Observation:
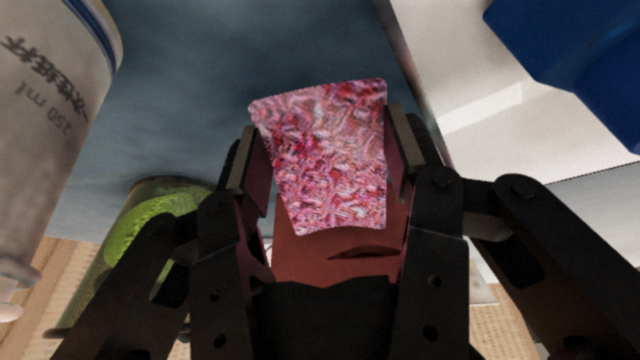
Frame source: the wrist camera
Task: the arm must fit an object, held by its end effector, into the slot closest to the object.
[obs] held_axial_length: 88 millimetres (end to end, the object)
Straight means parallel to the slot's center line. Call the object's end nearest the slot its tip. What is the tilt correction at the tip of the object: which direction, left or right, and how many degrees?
Left, 2.6°

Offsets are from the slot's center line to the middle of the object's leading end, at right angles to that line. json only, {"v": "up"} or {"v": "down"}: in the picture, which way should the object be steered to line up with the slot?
{"v": "down"}

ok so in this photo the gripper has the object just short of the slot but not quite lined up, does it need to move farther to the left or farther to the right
farther to the right

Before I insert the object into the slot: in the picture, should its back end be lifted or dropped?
Dropped
